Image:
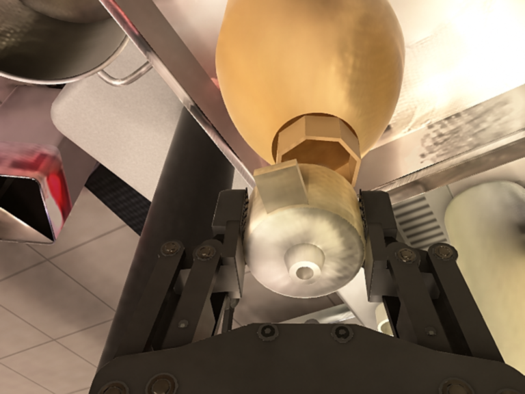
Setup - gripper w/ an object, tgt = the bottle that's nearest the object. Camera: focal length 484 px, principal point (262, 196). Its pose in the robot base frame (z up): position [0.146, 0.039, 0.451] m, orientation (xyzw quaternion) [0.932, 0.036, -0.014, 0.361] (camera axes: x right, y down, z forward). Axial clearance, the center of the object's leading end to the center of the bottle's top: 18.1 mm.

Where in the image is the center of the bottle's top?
(317, 170)

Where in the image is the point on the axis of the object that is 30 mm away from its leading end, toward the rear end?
(305, 272)

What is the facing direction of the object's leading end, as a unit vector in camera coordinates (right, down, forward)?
[0.05, -0.57, 0.82]

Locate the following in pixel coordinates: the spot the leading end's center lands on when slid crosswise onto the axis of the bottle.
(319, 205)

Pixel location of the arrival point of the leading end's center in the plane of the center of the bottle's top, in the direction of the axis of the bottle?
(302, 175)

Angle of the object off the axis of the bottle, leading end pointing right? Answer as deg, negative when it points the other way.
-1

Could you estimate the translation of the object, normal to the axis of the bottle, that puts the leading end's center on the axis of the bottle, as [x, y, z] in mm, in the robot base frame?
[5.0, 2.7, 0.0]

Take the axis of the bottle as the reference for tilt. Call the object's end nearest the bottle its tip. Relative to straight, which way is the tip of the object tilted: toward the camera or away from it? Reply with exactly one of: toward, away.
away

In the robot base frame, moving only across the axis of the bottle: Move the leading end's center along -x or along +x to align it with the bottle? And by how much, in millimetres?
+x, 5.0 mm

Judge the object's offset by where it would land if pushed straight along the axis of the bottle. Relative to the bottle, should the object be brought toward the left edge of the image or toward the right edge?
It should be brought toward the right edge.

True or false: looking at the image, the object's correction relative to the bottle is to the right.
True

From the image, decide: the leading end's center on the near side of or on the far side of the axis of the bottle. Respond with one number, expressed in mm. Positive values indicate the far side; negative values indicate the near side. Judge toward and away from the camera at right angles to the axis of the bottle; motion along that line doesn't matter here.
1.9

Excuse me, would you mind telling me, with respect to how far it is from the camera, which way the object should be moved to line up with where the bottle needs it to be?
Nearer the camera

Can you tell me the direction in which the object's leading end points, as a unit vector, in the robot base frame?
[0.00, -0.13, -0.99]

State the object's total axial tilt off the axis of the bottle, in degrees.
8°
